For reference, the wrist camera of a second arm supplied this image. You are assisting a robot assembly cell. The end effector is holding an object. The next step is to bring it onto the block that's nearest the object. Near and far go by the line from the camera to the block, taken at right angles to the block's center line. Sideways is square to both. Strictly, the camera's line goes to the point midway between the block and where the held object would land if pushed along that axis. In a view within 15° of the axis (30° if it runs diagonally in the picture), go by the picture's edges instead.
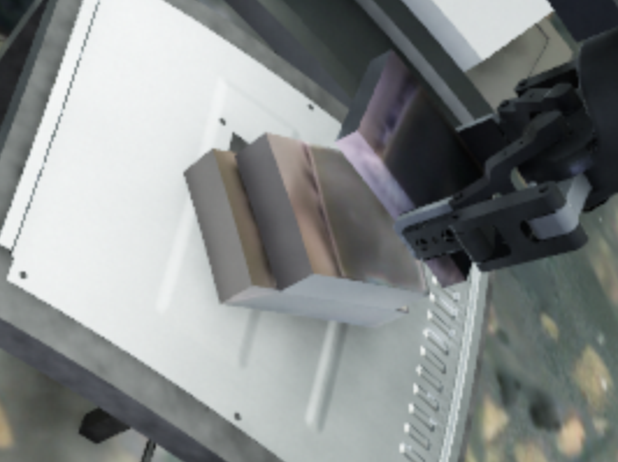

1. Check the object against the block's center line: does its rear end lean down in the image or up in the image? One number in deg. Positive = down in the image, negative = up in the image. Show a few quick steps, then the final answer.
Leading end at [408, 170]
10 mm back along its center line: [423, 164]
If it were straight, that would be at [422, 163]
The difference has a component of 1.9 px down in the image
At about 2.28 px/mm, that's 1.9 / 2.28 = 0.8 mm
Its rear end leans asin(0.8 / 10) = 5° that way, so its leading end points up in the image
=> +5
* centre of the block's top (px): [352, 214]
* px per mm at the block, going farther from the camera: 1.2
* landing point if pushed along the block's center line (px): [346, 207]
